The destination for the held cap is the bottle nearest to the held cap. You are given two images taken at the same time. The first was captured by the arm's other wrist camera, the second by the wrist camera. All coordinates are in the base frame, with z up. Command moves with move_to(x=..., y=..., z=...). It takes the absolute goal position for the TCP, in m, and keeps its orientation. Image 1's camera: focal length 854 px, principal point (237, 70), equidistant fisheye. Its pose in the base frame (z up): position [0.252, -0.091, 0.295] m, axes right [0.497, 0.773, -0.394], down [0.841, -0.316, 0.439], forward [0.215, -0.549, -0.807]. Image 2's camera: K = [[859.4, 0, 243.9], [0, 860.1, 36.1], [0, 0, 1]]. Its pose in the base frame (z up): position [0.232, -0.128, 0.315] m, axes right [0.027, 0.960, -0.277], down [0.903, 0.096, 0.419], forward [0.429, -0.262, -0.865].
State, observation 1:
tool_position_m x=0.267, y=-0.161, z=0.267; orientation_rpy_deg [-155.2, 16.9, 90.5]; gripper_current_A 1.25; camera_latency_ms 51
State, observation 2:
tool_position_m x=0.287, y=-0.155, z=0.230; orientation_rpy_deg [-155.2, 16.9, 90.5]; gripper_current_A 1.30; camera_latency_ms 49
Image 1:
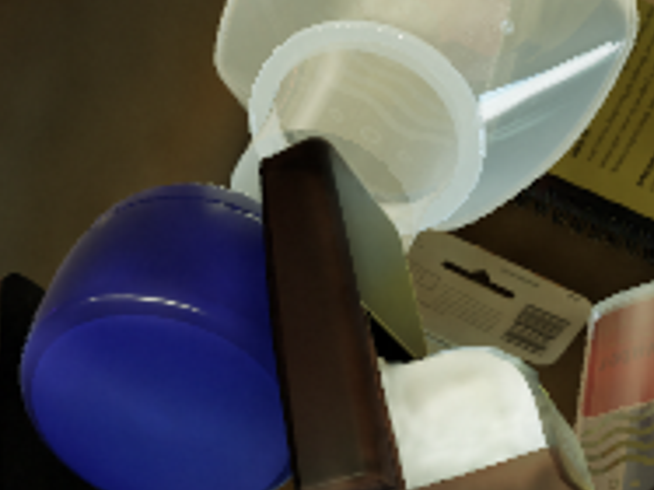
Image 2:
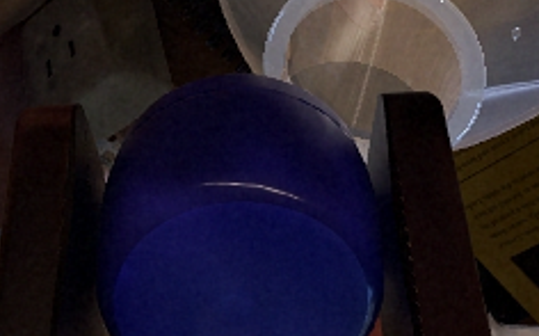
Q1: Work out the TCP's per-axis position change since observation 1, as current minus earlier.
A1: x=0.020, y=0.006, z=-0.037
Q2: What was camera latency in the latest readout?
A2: 49 ms
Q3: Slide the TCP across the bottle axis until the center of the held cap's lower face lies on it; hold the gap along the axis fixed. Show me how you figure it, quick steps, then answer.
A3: Now at x=0.287, y=-0.155, z=0.230
Move by x=0.000, y=0.012, z=0.000
x: 0.287 + 0.000 = 0.287
y: -0.155 + 0.012 = -0.143
z: 0.230 + 0.000 = 0.230
=> move_to(x=0.287, y=-0.143, z=0.230)
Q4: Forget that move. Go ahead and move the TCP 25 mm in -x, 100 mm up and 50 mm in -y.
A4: move_to(x=0.262, y=-0.205, z=0.330)
